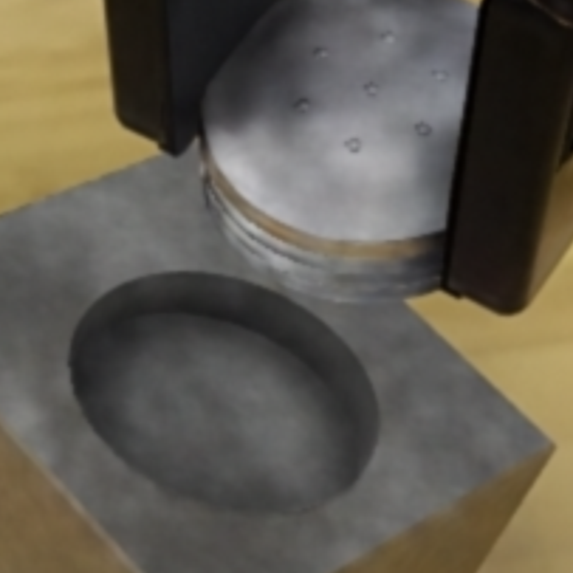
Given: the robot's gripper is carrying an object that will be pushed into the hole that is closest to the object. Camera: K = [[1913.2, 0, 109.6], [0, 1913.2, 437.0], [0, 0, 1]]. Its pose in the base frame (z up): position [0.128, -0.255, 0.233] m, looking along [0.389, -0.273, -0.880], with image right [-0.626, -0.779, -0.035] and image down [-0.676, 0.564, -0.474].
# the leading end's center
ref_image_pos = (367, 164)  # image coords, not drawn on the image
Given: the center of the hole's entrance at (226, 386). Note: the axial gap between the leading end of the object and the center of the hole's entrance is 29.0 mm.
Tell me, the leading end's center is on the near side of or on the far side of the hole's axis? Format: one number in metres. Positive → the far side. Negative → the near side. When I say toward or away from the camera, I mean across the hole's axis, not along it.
+0.0042
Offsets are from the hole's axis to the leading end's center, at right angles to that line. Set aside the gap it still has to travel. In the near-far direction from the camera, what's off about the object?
It's too far from the camera.
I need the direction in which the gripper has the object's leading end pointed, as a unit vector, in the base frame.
[-0.05, -0.04, -1.00]
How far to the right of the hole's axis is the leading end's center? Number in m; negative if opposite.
+0.0037
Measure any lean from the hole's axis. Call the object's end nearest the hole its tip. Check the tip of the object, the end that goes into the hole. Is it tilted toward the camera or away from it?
Away from it
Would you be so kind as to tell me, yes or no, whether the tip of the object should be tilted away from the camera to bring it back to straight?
No
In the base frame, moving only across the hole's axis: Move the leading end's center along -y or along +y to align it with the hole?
+y
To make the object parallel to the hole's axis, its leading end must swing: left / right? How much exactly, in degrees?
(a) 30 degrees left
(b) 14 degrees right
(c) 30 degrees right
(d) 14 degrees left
d
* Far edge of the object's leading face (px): (409, 38)
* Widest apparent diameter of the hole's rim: 323 px
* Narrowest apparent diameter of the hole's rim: 223 px
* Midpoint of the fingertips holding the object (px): (357, 160)
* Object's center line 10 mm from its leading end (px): (370, 93)
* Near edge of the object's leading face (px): (322, 299)
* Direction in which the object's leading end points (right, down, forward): [0.09, 0.49, 0.87]
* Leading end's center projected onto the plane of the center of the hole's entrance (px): (271, 374)
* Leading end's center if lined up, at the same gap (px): (318, 173)
